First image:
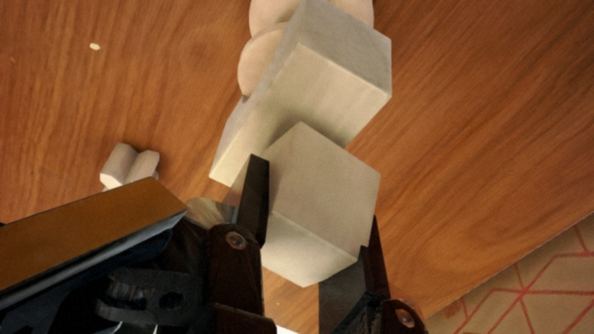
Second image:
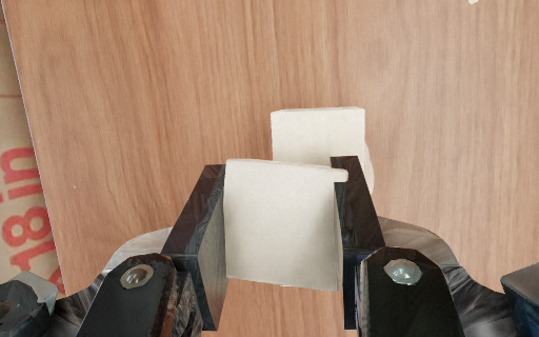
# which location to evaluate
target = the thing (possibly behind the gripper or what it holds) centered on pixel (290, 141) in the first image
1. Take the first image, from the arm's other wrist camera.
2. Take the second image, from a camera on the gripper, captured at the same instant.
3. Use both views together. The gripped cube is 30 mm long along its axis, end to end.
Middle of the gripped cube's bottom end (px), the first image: (313, 166)
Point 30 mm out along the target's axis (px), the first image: (272, 220)
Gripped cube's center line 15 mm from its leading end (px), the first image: (301, 208)
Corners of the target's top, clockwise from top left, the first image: (296, 42), (393, 97), (285, 214), (206, 177)
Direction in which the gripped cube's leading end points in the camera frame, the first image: [0.25, -0.78, 0.58]
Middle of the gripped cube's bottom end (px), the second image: (290, 207)
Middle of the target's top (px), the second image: (318, 203)
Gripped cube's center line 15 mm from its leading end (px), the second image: (287, 214)
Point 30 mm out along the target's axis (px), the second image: (318, 241)
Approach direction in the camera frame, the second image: [0.14, -0.20, 0.97]
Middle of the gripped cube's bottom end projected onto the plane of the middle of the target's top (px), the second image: (291, 202)
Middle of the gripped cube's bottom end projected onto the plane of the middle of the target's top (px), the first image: (315, 155)

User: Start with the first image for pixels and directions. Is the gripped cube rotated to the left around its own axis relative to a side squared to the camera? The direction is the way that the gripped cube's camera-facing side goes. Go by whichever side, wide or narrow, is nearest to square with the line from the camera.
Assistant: No

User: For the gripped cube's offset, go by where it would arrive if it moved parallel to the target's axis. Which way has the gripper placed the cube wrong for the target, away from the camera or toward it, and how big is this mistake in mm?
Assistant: Away from the camera, 3.7 mm.

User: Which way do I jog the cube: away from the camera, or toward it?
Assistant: toward

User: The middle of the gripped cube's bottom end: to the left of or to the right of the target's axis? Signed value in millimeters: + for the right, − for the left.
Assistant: 8.2

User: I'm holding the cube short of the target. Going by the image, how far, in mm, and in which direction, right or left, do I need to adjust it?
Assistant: 8.2 mm, left

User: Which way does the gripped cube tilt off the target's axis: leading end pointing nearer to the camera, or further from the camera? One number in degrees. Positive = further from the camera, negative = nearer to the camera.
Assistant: -9

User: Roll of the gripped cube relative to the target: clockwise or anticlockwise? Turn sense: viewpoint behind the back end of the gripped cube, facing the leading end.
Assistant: Clockwise

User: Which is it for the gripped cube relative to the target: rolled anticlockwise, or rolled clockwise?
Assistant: Clockwise

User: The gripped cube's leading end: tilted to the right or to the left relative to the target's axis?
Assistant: Right

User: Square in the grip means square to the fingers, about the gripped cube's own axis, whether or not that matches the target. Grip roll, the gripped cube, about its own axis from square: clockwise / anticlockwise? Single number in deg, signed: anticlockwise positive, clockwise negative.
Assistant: -8
